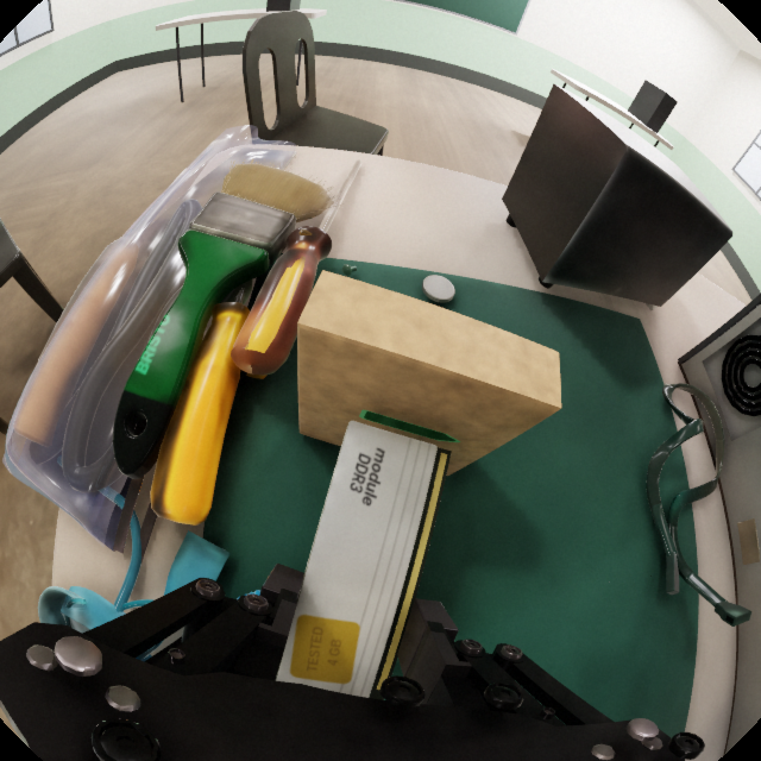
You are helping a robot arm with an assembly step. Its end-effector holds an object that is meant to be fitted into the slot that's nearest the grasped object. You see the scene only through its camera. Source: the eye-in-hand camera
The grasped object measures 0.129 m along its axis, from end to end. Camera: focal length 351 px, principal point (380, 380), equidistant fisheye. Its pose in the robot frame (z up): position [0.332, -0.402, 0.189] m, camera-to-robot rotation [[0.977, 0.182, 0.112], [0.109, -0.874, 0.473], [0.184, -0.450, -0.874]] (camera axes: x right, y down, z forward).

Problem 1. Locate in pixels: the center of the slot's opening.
(411, 428)
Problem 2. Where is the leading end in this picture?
(401, 436)
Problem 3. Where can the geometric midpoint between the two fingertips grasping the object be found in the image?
(351, 608)
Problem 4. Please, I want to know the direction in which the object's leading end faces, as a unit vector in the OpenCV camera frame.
[0.25, -0.89, 0.37]
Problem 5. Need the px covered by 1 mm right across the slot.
3.0
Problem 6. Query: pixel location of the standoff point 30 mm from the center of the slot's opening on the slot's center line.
(391, 518)
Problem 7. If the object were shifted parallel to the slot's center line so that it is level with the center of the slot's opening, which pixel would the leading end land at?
(407, 410)
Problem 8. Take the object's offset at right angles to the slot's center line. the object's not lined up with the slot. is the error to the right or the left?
to the left
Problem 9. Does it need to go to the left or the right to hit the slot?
right
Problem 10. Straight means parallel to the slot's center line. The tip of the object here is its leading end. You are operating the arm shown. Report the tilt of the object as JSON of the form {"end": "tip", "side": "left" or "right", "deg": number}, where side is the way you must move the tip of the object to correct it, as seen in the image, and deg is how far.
{"end": "tip", "side": "left", "deg": 1.7}
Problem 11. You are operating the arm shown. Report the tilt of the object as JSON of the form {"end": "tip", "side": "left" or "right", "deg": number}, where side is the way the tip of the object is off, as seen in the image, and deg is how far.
{"end": "tip", "side": "right", "deg": 1.7}
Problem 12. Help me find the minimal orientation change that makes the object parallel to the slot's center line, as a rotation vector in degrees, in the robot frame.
[-7, 1, 0]
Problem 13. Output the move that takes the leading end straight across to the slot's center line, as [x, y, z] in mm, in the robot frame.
[4.8, -0.6, -12.5]
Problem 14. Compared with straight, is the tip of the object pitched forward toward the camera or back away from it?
The tip is pitched forward toward the camera.
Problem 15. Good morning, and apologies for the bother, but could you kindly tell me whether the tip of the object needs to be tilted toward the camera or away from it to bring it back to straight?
Away
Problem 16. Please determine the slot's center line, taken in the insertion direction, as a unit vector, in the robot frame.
[0.12, 0.99, 0.00]
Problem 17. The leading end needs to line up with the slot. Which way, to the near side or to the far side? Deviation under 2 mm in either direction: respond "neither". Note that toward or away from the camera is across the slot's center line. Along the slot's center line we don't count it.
Far side
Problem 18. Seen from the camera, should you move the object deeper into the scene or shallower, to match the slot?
Deeper
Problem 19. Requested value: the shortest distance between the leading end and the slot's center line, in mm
13 mm
